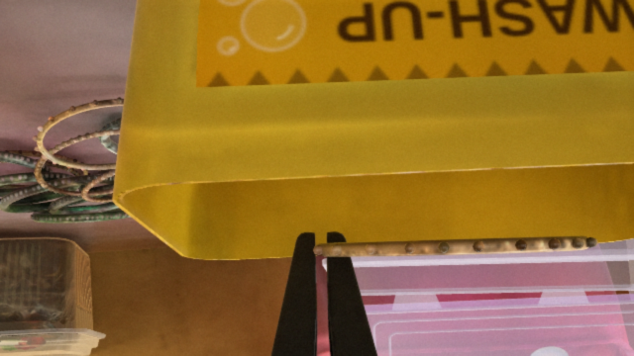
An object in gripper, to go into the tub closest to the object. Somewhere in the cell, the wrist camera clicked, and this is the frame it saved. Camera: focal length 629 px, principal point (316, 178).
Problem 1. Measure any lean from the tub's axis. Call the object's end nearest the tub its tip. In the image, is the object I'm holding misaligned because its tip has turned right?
Yes
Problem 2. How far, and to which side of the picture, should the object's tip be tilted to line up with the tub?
3° to the left
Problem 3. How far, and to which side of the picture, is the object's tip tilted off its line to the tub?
3° to the right
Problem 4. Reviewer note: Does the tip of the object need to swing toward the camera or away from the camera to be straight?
The tip needs to swing 10° away from the camera.
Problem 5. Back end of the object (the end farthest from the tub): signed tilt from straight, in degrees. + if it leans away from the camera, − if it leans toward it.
10°
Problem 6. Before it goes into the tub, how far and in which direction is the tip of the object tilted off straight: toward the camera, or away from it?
10° toward the camera
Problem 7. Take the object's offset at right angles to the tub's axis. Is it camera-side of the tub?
Yes.
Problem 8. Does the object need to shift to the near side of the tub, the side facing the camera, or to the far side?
far
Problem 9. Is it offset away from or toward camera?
Toward
